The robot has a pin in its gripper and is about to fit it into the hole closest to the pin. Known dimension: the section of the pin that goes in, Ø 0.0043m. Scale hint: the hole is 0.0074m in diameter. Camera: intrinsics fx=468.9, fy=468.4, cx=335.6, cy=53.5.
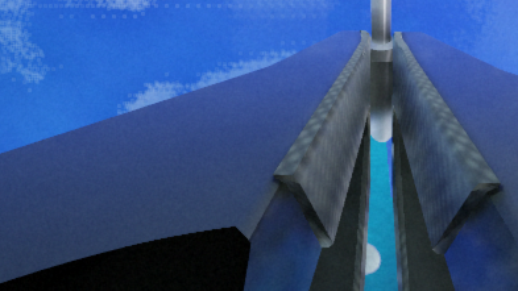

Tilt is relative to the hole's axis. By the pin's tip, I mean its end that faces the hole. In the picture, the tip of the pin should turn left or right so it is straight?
left
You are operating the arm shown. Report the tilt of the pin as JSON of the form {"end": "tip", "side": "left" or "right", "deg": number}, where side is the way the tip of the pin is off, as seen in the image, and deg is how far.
{"end": "tip", "side": "right", "deg": 9}
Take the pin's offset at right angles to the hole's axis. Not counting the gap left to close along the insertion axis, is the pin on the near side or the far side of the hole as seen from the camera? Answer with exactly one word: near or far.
far
